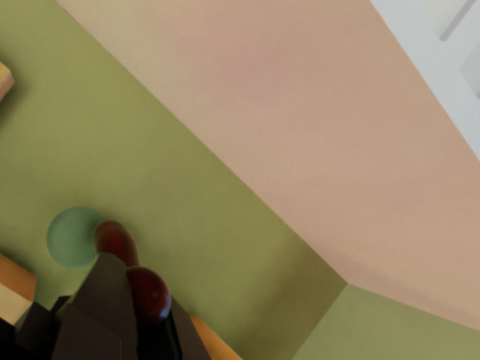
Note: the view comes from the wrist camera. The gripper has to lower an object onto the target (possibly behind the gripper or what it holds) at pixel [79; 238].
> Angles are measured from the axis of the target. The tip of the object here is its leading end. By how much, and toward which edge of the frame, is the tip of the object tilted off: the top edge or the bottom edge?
4° toward the top edge
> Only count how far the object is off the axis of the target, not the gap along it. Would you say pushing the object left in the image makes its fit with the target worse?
No
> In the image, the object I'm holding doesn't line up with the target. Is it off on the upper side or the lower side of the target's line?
upper
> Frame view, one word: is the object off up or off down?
up
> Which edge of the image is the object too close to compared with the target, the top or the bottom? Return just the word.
top
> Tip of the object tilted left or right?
Right
